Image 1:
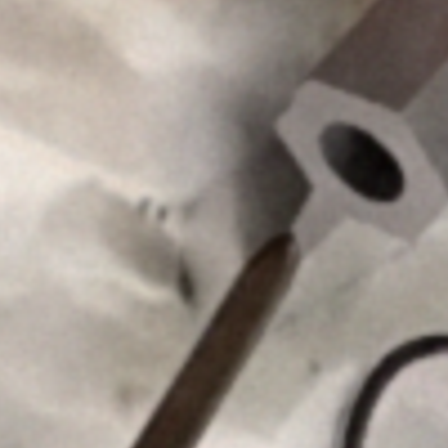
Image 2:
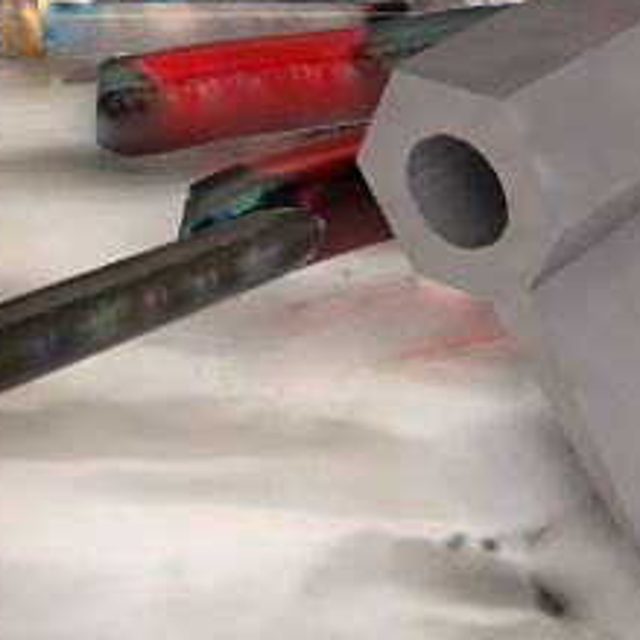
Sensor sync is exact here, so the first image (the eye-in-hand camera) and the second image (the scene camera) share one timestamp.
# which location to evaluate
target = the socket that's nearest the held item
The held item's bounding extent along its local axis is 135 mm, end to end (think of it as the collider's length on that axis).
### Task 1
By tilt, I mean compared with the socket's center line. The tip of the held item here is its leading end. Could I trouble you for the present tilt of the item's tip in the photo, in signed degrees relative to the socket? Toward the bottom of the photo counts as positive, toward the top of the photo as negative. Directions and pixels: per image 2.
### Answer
+6°
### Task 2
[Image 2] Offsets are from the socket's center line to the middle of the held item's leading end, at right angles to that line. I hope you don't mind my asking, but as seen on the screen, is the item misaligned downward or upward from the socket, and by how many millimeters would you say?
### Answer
Upward, 3.8 mm
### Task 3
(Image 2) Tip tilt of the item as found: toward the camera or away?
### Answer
As found, the tip is tilted 9° away from the camera.
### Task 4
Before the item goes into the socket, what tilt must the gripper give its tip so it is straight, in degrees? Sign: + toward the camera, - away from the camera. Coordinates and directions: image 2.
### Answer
+9°
